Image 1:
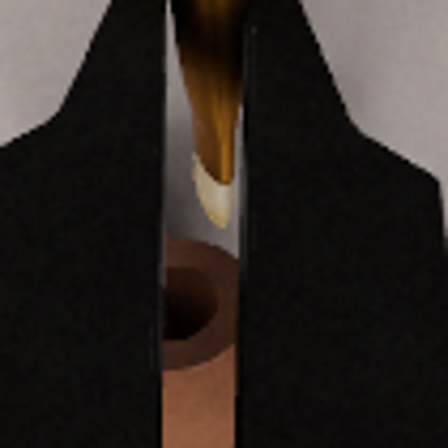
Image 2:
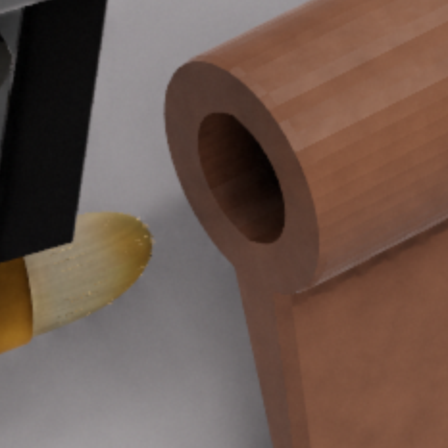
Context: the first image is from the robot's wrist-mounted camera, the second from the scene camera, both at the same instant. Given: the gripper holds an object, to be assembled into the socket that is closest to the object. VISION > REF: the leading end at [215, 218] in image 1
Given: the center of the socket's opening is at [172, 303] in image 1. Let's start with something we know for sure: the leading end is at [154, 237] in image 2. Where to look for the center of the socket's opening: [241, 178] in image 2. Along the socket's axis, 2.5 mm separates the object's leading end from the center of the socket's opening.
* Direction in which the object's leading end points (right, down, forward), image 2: [0.85, -0.32, 0.43]
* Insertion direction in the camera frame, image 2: [0.77, -0.39, 0.50]
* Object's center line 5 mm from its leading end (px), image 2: [81, 264]
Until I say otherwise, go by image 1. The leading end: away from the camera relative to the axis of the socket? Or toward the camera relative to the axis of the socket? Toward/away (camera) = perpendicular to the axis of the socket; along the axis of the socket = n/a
Away
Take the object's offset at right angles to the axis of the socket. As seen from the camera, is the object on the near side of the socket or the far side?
far
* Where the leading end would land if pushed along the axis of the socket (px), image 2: [188, 221]
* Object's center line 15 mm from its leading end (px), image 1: [213, 111]
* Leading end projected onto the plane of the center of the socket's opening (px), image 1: [219, 234]
